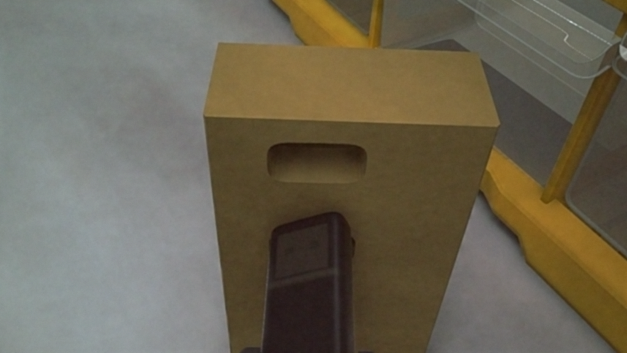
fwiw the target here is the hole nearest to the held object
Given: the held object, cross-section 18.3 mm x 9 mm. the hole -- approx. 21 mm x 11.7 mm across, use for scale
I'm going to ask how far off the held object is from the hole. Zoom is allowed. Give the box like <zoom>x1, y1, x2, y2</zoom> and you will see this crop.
<zoom>170, 80, 440, 350</zoom>
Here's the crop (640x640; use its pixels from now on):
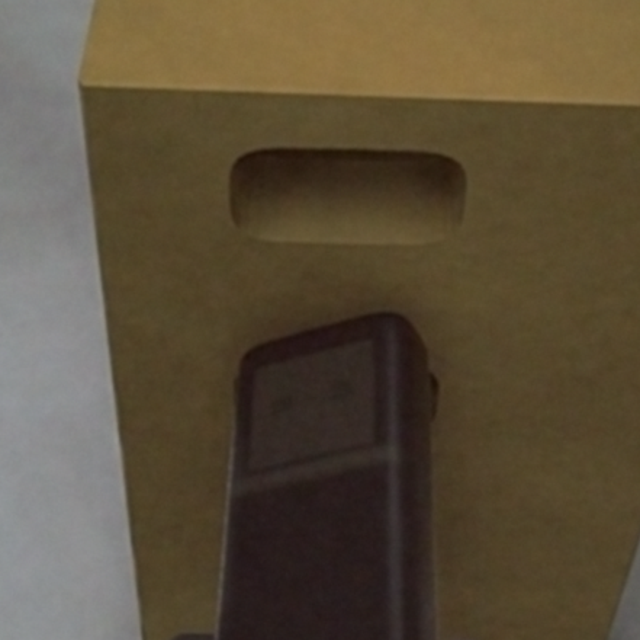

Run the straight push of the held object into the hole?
Not yet. Twist the held object 24° clockwise, as seen from its tail end. Move the held object 9.3 mm away from the camera. Then push it straight in.
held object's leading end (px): (333, 348)
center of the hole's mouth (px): (336, 398)
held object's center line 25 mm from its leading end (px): (327, 576)
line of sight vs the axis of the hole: 52°
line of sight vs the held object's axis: 50°
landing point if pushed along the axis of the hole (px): (333, 338)
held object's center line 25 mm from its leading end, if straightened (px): (328, 574)
